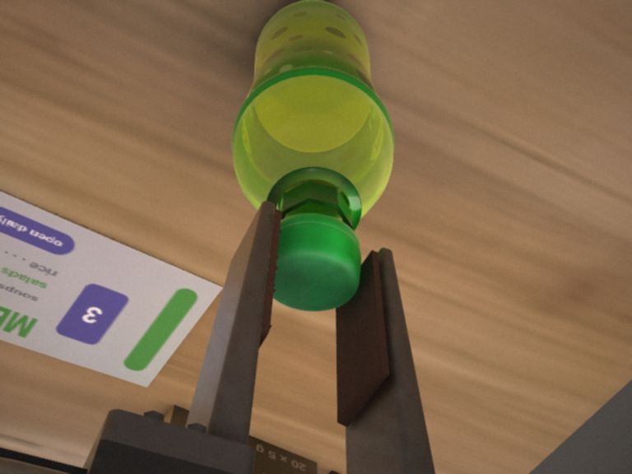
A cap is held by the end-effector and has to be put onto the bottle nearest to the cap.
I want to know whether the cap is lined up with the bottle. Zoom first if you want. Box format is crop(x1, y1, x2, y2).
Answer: crop(230, 180, 380, 330)
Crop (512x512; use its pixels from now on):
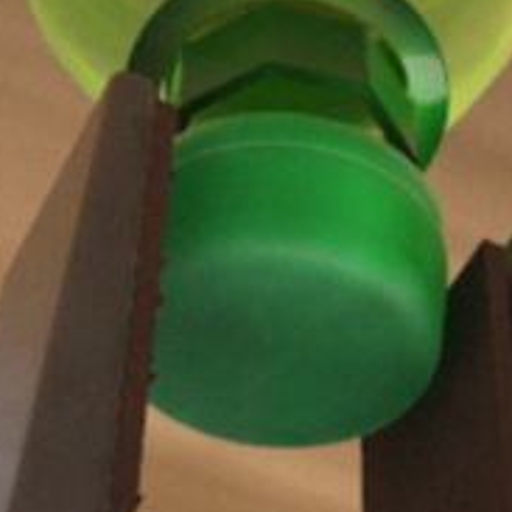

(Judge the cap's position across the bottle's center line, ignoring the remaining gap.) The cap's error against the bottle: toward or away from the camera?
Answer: Away

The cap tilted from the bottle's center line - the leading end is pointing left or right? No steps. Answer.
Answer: right

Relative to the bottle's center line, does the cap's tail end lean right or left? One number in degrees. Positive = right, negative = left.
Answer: -4.5

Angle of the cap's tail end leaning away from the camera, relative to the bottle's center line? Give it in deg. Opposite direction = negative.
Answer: 14.1

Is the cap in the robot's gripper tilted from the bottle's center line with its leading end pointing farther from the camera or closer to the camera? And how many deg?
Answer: 14.1° closer

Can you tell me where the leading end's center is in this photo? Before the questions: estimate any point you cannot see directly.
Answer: [284, 225]

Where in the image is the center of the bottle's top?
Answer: [285, 176]

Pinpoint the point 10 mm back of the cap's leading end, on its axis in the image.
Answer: [276, 309]

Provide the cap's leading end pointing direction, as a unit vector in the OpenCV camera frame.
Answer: [0.07, -0.72, 0.69]

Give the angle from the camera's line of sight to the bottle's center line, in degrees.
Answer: 32.0

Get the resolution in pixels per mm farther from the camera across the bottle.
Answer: 9.1

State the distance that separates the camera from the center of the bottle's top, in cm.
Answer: 19.4 cm

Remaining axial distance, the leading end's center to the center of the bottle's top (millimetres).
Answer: 5 mm

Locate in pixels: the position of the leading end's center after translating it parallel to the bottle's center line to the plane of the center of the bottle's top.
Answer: [284, 194]
